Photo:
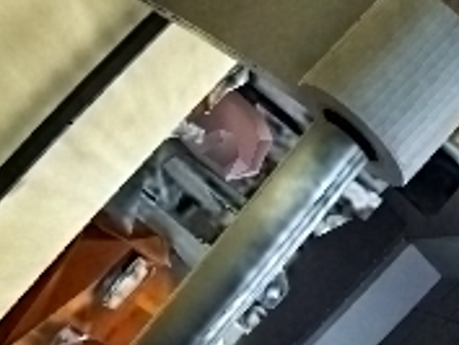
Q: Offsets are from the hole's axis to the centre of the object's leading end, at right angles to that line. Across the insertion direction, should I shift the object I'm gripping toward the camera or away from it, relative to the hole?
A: I should shift it toward the camera.

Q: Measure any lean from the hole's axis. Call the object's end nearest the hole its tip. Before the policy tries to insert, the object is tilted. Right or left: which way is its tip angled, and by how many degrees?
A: Left, 4 degrees

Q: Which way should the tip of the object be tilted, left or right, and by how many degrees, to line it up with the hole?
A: Right, 4 degrees

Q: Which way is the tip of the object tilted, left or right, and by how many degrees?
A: Left, 4 degrees
